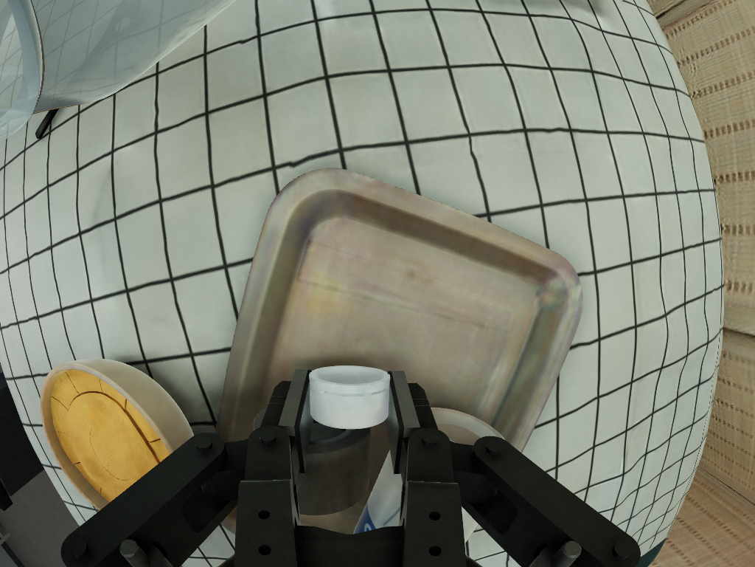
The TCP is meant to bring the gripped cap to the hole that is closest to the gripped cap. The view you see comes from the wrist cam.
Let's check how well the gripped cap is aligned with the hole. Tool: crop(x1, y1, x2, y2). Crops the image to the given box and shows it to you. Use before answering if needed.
crop(160, 240, 440, 520)
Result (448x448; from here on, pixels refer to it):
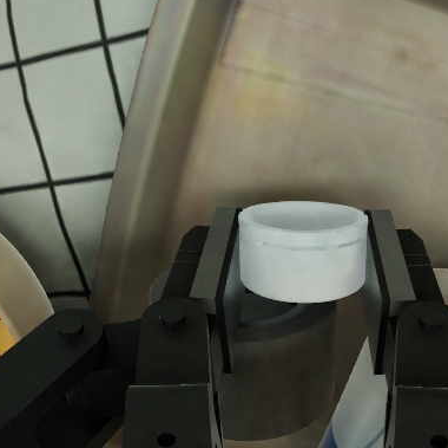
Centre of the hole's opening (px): (242, 289)
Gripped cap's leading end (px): (302, 280)
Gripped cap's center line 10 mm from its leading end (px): (303, 241)
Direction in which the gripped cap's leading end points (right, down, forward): [-0.03, 1.00, -0.03]
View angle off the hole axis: 60°
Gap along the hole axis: 7.4 mm
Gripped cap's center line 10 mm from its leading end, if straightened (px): (303, 243)
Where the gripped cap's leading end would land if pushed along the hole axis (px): (302, 306)
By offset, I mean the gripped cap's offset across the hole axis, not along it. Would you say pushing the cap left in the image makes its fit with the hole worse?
No
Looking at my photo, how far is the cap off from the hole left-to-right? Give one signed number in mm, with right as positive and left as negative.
+15.1 mm
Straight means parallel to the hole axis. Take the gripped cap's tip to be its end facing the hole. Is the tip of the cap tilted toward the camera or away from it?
toward
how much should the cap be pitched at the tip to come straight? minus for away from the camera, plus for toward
-7°
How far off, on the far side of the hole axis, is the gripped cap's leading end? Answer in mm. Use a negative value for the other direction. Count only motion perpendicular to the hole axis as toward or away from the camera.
-8.3
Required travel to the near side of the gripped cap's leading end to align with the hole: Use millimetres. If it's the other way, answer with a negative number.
-8.3
